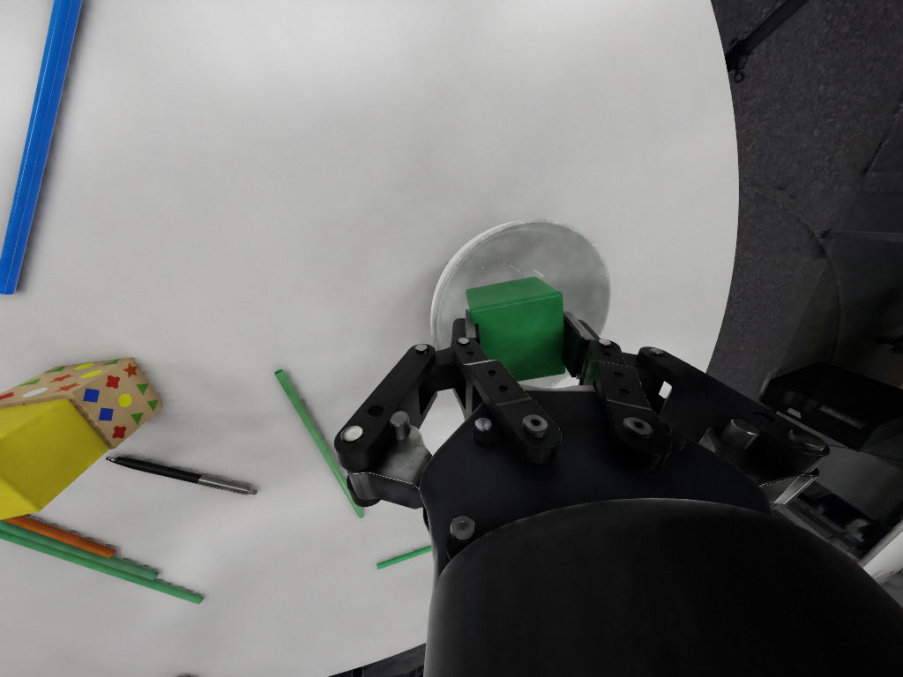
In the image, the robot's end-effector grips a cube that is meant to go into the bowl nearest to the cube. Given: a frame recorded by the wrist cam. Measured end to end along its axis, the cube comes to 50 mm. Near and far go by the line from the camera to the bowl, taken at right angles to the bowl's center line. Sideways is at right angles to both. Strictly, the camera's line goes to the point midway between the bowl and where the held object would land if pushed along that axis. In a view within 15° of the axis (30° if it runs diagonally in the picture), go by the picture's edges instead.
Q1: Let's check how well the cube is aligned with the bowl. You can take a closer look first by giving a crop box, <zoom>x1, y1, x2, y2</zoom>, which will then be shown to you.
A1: <zoom>310, 90, 690, 470</zoom>
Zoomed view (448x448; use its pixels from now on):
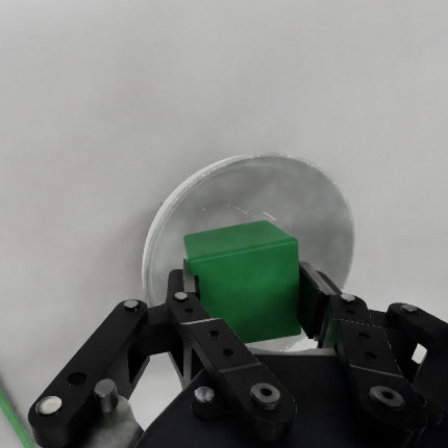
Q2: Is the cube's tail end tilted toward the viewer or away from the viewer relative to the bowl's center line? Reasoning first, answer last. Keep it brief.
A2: Leading end at (229, 266)
50 mm back along its center line: (248, 299)
If it were straight, that would be at (271, 302)
The difference has a component of 18.1 px toward the viewer
At about 1.69 px/mm, that's 18.1 / 1.69 = 10.7 mm
Its tail end leans asin(10.7 / 50) = 12° that way, so its leading end points away from the viewer
Final answer: Toward
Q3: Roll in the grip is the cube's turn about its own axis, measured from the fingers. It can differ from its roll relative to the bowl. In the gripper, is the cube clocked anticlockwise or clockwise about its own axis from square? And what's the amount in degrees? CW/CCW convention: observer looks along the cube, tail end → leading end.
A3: Anticlockwise, 11°
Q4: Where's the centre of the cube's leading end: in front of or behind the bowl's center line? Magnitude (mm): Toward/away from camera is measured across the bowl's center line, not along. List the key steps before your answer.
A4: Leading end at (229, 266), bowl at (254, 275)
Gap along the axis ≈ 12.0 mm
Pushed straight in, it lands at (221, 259)
Its miss has a component of 34.9 px toward the viewer
Scale that way ≈ 1.28 px/mm
Offset = 34.9 / 1.28 = 27.3 mm
Final answer: In front, 27.3 mm
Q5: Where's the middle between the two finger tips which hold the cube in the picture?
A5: (239, 275)
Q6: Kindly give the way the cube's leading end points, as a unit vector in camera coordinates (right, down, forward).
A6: [0.01, -0.38, 0.92]
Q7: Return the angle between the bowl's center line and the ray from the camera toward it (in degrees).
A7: 36°
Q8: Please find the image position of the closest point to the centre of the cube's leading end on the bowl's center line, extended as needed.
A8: (263, 282)
